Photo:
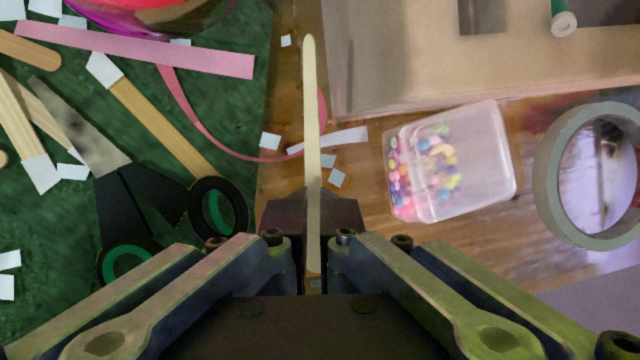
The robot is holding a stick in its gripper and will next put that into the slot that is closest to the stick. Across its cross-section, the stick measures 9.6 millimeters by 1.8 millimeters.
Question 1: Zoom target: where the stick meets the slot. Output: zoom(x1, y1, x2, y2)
zoom(260, 210, 360, 310)
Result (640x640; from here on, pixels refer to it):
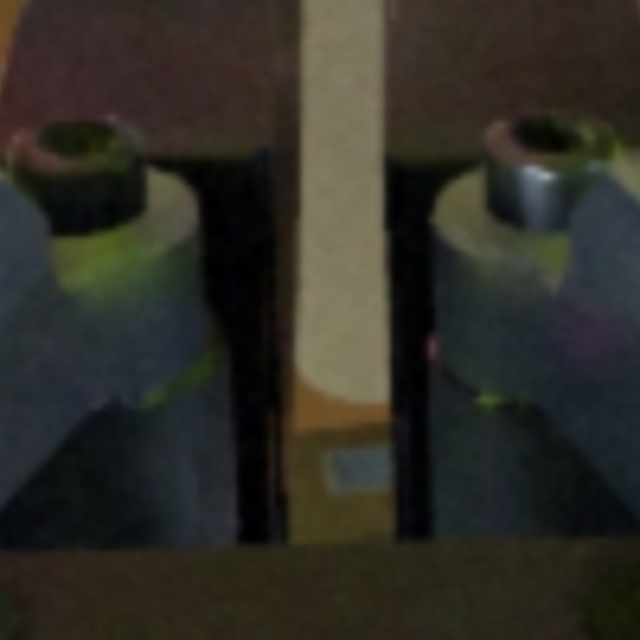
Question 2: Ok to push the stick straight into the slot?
No. Swing the stick's back end 3° towards the camera, pivoting on its leading end. Twist it 19° counterclockwise, as seen from its back end. Shift the stick 3.8 mm right. Then slide it straight in.
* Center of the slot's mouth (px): (406, 463)
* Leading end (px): (358, 396)
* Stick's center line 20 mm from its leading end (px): (352, 198)
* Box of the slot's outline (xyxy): [330, 435, 483, 491]
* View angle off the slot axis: 40°
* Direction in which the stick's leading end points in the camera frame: [0.02, 0.85, 0.52]
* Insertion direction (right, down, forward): [-0.01, 0.82, 0.57]
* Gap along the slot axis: 7.7 mm
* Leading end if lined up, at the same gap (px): (407, 397)
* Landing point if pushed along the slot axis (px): (358, 461)
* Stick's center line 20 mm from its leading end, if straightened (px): (358, 208)
